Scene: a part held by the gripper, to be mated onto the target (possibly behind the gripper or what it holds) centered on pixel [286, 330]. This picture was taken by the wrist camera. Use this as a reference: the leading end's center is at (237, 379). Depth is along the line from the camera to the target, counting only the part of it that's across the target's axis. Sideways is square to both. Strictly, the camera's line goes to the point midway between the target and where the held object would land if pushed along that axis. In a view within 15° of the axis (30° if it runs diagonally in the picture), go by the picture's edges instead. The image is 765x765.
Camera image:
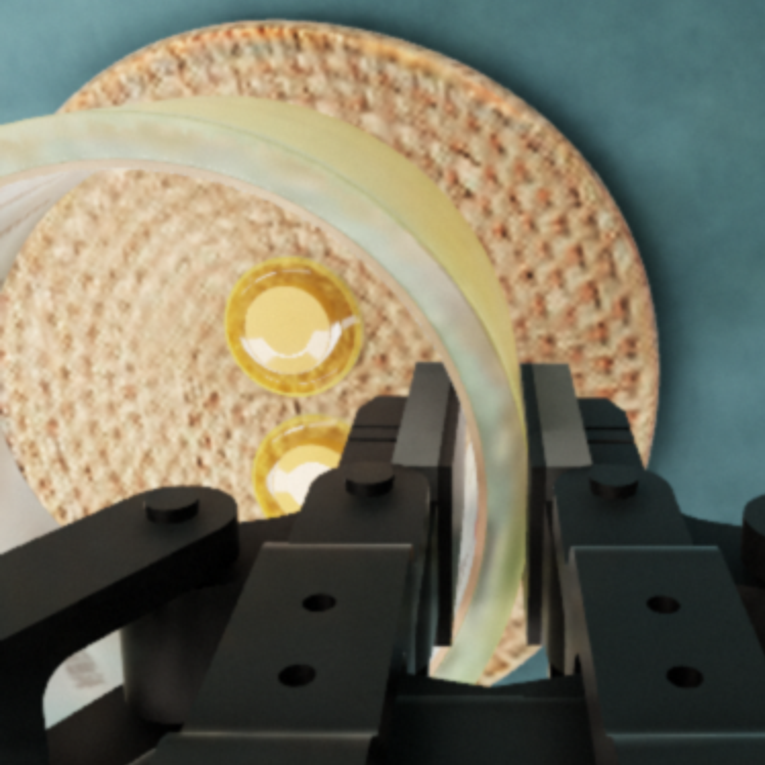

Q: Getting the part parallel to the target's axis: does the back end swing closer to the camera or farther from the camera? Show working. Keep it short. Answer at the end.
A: Leading end at (237, 379)
30 mm back along its center line: (190, 441)
If it were straight, that would be at (148, 435)
The difference has a component of 29.7 px closer to the camera
At about 6.71 px/mm, that's 29.7 / 6.71 = 4.4 mm
Its back end leans asin(4.4 / 30) = 8° that way, so its leading end points farther from the camera
Answer: Farther

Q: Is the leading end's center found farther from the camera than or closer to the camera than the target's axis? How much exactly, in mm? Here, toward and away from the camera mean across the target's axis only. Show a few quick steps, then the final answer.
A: Leading end at (237, 379), target at (286, 330)
Gap along the axis ≈ 55.1 mm
Pushed straight on, it lands at (343, 313)
Its miss has a component of 57.0 px closer to the camera
Scale that way ≈ 4.51 px/mm
Offset = 57.0 / 4.51 = 12.6 mm
Answer: Closer, 12.6 mm

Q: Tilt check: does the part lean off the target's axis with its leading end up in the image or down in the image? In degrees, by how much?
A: Up, 7°
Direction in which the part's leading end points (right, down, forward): [-0.04, -0.22, 0.98]
